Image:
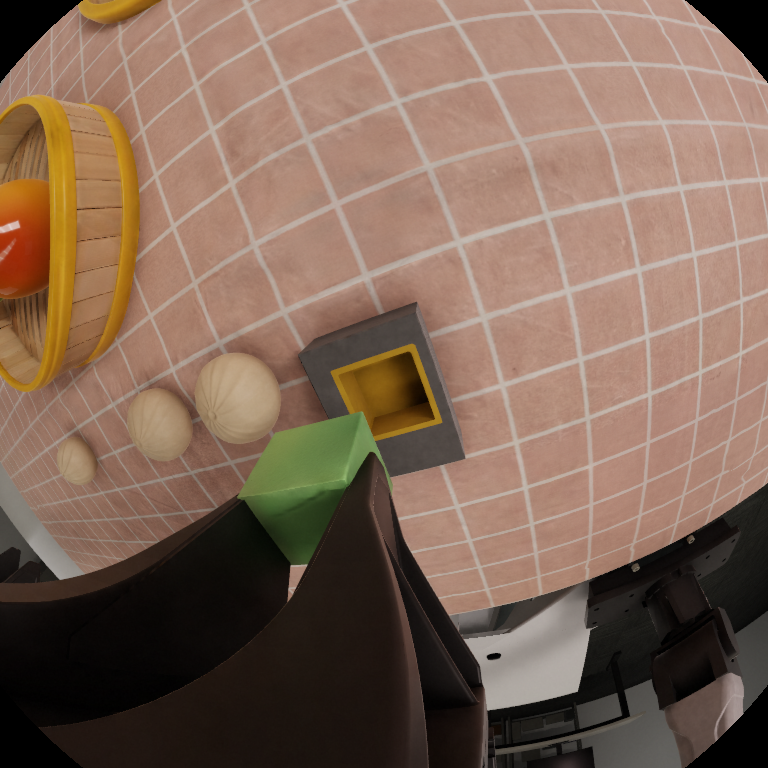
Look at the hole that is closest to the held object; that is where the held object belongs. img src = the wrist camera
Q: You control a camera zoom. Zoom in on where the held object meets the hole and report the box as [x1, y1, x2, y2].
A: [210, 270, 520, 580]
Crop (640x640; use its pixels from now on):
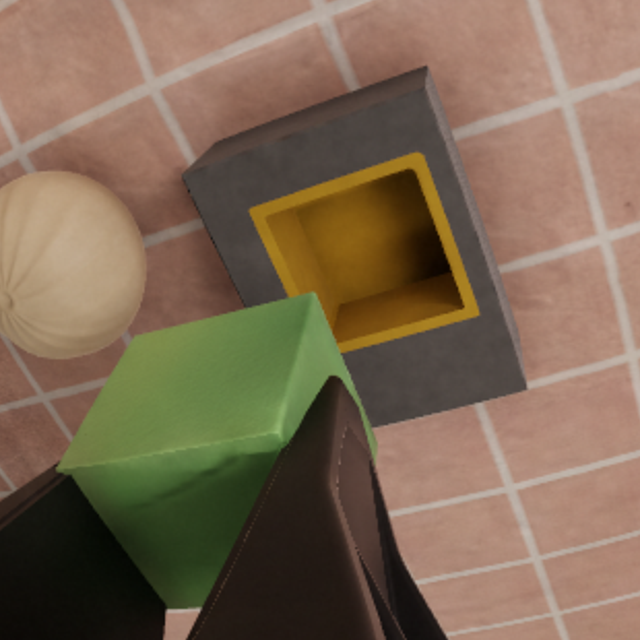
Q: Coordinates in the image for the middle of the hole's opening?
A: [366, 263]
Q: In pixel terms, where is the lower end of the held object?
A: [258, 392]
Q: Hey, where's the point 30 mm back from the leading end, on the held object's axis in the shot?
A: [225, 522]
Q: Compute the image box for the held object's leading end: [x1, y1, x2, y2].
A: [132, 289, 379, 472]
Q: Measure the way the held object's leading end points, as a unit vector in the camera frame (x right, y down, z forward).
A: [0.04, -0.45, 0.89]
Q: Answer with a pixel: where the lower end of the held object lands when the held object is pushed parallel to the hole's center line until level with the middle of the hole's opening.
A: [303, 279]
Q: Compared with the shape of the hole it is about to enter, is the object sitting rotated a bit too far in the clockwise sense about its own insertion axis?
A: Yes
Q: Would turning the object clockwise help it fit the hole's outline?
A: No.
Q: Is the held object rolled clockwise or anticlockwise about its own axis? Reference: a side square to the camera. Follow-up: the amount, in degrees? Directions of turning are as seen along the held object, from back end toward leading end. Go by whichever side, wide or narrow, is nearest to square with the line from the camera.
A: anticlockwise, 34°
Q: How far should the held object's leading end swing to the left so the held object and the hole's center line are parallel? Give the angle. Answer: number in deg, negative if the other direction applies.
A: -5
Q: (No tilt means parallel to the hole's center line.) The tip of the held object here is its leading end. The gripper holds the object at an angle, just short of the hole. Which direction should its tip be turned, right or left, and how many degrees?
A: Right, 5 degrees
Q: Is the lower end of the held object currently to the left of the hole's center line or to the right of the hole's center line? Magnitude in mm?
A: left, 12.4 mm
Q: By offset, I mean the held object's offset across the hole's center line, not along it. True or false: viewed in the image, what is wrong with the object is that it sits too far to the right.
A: False
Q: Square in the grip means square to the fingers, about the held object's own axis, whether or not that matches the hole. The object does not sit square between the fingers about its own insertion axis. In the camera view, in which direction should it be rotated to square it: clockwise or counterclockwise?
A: Clockwise
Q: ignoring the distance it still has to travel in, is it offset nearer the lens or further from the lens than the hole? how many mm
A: further from the lens, 9.0 mm
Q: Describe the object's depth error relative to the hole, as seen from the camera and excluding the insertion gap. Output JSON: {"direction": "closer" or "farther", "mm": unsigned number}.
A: {"direction": "farther", "mm": 9.0}
